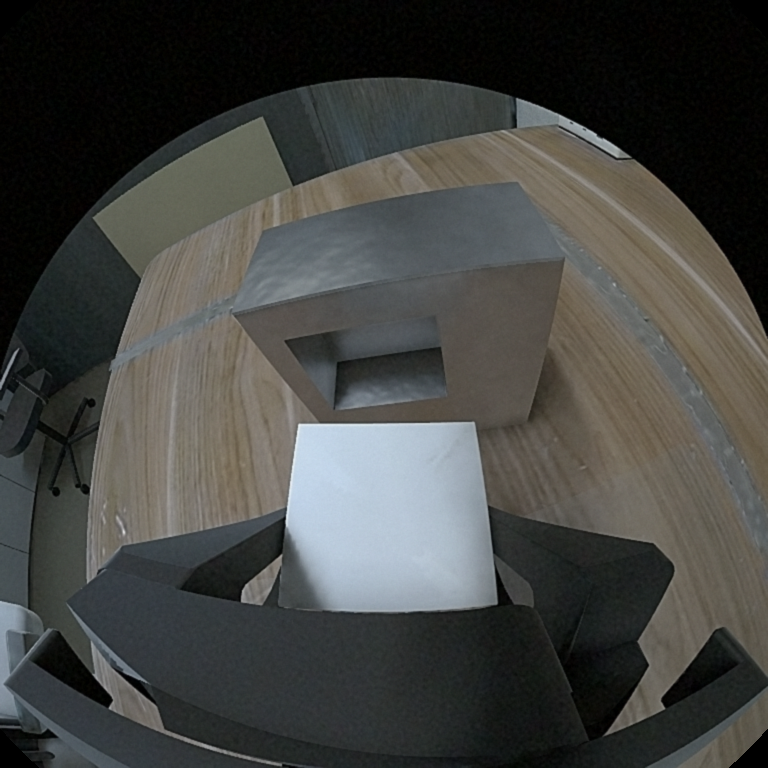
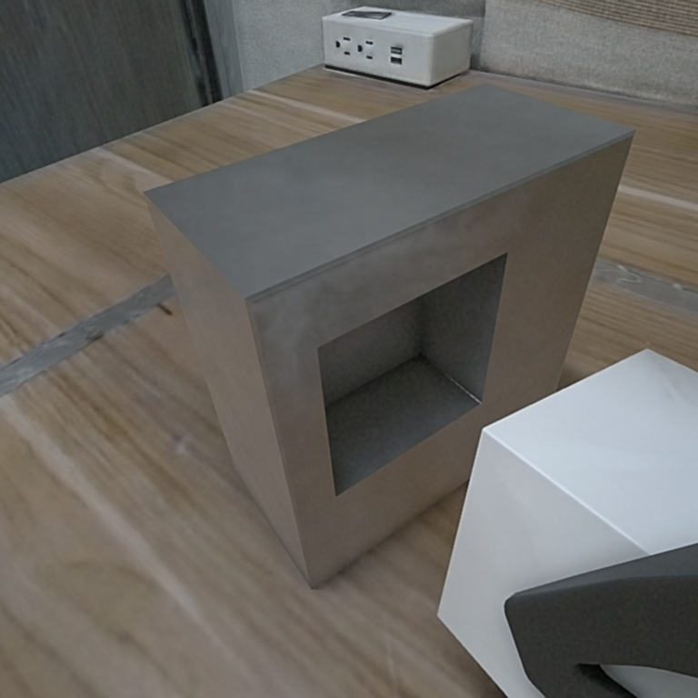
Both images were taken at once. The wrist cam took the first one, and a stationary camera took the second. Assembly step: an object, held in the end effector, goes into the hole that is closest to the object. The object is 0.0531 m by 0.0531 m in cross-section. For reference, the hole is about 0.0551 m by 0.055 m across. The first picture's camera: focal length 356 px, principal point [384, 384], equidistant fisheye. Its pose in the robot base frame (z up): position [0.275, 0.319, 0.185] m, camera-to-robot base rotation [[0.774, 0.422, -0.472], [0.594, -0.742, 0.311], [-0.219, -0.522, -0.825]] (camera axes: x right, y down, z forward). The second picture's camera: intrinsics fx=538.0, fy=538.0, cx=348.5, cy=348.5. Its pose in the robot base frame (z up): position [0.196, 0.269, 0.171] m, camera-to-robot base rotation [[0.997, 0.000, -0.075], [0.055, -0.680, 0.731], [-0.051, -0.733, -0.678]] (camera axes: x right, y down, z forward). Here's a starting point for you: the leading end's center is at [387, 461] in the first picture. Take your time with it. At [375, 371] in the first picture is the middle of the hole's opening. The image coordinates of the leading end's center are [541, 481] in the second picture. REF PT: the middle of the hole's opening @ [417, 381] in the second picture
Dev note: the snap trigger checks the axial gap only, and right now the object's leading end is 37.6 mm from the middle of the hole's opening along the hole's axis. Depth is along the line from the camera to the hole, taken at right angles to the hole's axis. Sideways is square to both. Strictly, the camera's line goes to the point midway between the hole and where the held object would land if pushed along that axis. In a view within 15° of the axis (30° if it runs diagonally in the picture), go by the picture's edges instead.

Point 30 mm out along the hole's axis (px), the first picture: [375, 440]
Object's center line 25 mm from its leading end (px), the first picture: [387, 529]
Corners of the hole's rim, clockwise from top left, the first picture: [283, 340], [436, 314], [448, 396], [333, 410]
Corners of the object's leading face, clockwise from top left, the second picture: [481, 427], [646, 347], [578, 515], [435, 615]
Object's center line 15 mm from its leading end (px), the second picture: [602, 527]
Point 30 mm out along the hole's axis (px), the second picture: [505, 458]
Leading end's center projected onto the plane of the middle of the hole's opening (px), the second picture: [427, 383]
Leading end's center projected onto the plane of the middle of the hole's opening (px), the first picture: [385, 374]
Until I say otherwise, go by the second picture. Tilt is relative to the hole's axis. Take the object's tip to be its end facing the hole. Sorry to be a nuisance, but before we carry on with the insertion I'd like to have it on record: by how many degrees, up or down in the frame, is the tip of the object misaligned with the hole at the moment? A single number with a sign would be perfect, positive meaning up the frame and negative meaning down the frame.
-4°
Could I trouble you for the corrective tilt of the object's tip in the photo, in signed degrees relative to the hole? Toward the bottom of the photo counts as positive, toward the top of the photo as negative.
-4°
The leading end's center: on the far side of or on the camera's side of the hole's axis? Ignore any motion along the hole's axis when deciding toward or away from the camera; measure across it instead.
Far side
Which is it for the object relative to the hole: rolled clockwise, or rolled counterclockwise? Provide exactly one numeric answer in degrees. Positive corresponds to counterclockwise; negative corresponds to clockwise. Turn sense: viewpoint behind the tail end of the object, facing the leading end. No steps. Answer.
-12
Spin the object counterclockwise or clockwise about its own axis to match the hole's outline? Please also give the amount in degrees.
12° counterclockwise
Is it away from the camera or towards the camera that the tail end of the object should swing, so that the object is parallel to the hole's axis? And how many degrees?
4° away
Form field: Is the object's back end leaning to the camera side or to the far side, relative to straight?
The back end leans 4° to the camera side.
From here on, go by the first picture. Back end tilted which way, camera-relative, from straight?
Toward the camera.
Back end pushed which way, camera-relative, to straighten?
Away from the camera.
